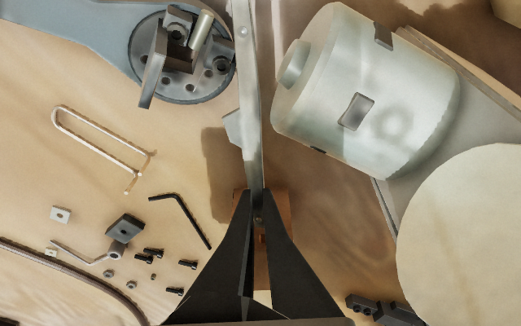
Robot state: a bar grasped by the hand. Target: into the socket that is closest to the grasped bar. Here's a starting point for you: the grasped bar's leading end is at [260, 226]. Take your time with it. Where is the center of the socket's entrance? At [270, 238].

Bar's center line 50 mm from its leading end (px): [251, 135]
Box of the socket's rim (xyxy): [259, 233, 281, 243]
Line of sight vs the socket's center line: 44 deg
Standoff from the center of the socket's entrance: 6.8 mm
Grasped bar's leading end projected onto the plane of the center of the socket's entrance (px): [261, 236]
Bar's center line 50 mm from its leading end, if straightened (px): [253, 134]
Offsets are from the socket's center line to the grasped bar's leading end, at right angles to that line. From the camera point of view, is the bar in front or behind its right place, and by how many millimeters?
Behind, 1.6 mm
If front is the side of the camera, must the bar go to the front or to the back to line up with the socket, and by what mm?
To the front, 1.6 mm.
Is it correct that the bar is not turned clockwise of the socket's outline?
No
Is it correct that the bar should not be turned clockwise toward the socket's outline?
Yes
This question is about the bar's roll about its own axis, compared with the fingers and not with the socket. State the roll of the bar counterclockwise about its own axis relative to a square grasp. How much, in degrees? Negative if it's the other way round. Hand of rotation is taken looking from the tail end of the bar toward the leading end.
-14
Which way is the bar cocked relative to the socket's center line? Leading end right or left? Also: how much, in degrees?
Right, 1 deg
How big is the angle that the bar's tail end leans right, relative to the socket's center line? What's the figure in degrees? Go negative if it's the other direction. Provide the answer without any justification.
-1
